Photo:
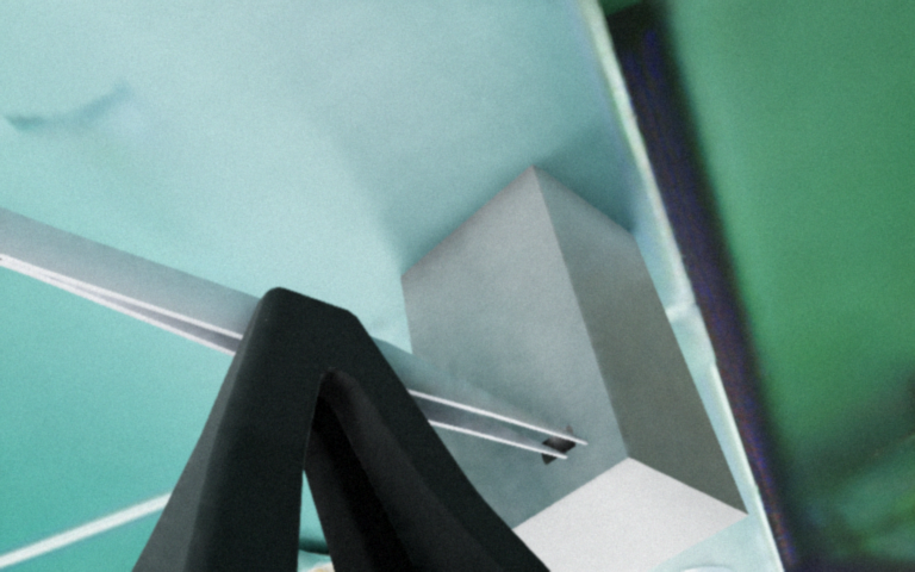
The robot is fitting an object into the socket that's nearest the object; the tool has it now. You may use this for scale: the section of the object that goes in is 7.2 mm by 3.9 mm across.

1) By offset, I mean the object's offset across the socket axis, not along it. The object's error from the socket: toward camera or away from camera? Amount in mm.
Toward camera, 7.4 mm.

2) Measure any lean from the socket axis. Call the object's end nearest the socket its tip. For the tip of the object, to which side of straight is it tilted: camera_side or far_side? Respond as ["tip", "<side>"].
["tip", "camera_side"]

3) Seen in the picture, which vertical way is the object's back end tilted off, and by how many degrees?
Down, 3.1°
